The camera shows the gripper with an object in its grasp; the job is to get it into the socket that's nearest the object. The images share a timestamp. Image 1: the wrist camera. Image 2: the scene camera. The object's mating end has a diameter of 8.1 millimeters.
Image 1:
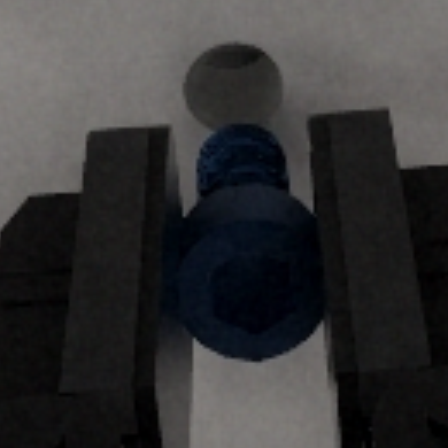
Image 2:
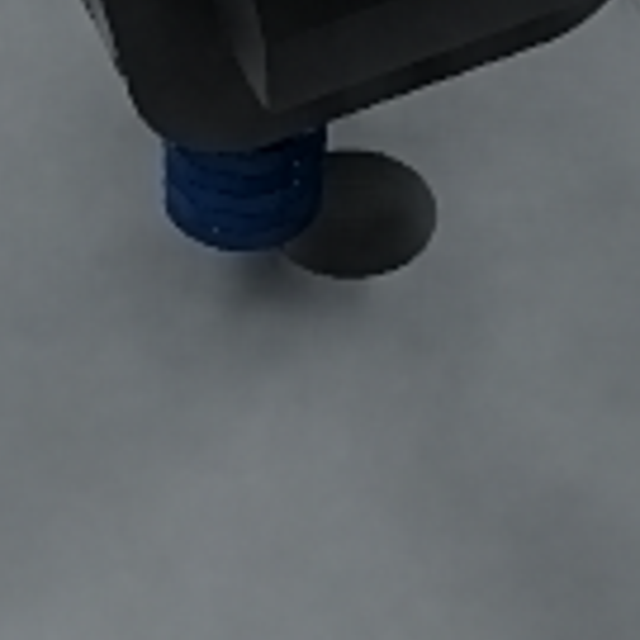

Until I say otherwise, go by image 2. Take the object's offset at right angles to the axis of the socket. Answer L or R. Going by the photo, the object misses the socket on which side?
L
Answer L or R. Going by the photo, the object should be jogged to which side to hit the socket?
R
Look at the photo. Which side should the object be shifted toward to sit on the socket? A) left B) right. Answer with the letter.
B
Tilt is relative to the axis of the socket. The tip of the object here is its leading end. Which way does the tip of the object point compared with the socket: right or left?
Left
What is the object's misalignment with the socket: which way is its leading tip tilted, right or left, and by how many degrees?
Left, 5 degrees
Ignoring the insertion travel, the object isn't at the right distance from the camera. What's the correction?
Move it farther from the camera.
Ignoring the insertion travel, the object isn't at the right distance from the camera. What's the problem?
It's too close to the camera.
